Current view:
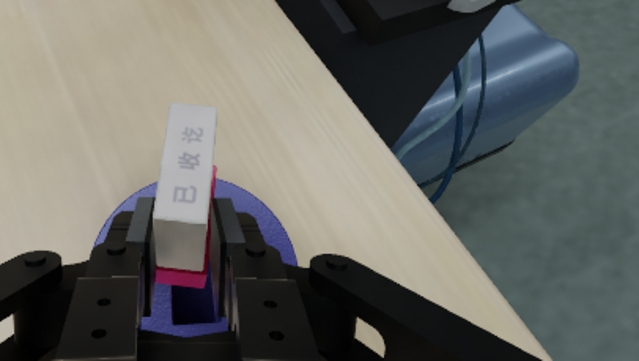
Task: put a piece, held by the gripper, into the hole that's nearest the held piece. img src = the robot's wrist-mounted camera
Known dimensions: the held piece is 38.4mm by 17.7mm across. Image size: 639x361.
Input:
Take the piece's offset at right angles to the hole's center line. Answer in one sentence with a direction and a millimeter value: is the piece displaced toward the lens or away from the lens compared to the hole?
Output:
It is displaced 9.9 mm away from the lens.
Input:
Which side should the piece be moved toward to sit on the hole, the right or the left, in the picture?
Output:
right
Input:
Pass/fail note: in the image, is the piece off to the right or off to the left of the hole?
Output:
Off to the left
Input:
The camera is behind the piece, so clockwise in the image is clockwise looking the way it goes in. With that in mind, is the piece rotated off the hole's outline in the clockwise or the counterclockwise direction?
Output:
It's rotated off in the clockwise direction.
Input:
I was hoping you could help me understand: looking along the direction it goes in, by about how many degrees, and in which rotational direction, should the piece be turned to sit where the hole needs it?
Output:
10° counterclockwise
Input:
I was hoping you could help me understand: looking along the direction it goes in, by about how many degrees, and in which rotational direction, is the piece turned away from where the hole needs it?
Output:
10° clockwise
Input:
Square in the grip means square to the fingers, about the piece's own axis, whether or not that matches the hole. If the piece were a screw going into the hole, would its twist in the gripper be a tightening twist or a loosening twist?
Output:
It would be a tightening twist of 6 degrees.
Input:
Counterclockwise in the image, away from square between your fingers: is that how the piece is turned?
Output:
No
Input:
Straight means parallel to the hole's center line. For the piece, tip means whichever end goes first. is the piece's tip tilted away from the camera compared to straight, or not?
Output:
yes
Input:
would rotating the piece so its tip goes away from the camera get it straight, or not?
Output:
no
